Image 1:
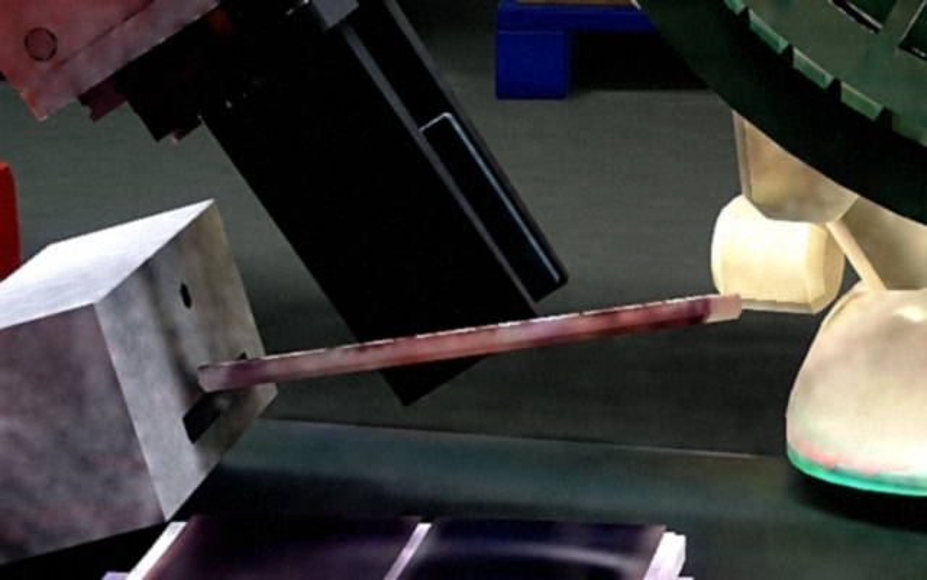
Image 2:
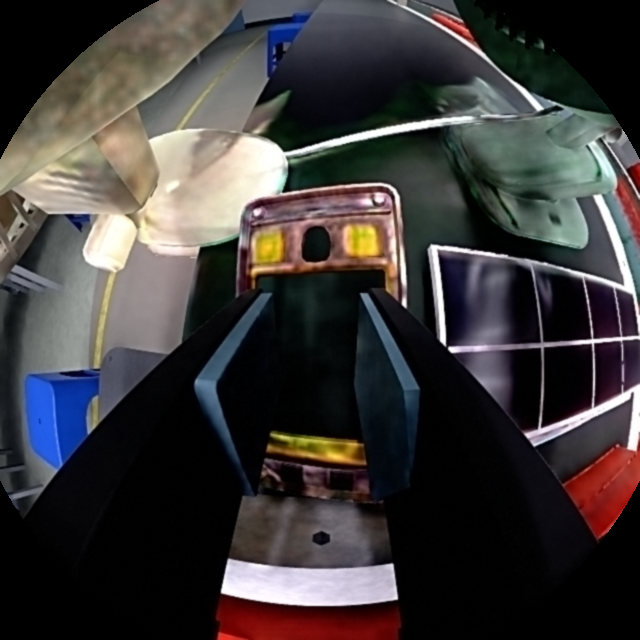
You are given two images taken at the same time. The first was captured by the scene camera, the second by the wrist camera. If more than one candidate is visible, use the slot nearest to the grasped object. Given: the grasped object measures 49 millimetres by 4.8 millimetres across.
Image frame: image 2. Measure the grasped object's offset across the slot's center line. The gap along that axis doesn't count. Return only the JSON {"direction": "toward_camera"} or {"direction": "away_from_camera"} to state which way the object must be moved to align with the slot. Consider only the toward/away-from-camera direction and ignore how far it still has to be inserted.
{"direction": "away_from_camera"}

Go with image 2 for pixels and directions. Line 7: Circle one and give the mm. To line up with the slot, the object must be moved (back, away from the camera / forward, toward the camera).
Back, away from the camera, 3.0 mm

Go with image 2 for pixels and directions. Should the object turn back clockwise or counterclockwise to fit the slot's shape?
counterclockwise

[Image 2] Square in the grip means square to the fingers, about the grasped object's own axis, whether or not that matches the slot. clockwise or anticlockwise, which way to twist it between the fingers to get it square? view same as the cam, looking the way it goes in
anticlockwise

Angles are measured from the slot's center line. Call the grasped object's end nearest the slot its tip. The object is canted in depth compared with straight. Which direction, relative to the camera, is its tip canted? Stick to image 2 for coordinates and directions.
Toward the camera

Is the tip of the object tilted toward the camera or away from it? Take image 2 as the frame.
toward

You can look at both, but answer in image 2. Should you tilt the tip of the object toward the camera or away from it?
away

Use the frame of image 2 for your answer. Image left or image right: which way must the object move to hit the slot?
Image right

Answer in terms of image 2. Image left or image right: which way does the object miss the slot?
Image left
